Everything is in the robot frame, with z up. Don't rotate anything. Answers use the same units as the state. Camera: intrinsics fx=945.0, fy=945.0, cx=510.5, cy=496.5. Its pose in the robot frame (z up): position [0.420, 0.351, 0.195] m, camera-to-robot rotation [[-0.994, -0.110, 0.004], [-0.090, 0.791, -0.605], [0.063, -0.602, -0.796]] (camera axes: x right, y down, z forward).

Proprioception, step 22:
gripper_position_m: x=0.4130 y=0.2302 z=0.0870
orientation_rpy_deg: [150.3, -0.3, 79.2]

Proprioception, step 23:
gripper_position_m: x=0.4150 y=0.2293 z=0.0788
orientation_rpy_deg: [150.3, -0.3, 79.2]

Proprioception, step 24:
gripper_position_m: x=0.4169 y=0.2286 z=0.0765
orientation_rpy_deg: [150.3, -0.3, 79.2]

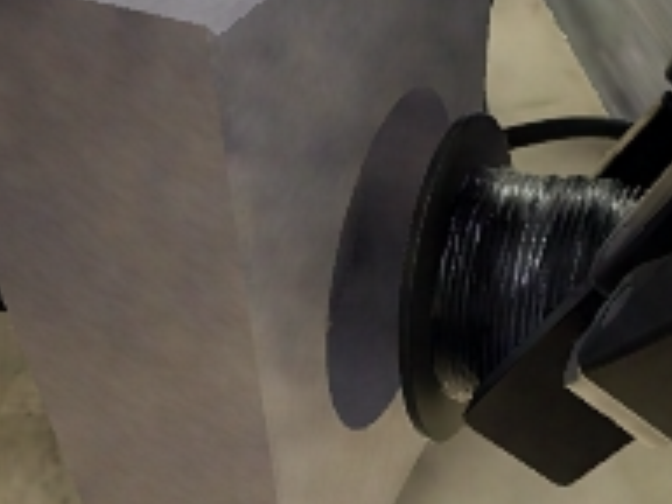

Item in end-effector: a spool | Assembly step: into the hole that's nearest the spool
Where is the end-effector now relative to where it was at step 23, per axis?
x=0.0019 y=-0.0007 z=-0.0023
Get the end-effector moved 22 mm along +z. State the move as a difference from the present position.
x=0.0000 y=0.0000 z=0.0220
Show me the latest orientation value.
[150.3, -0.3, 79.2]
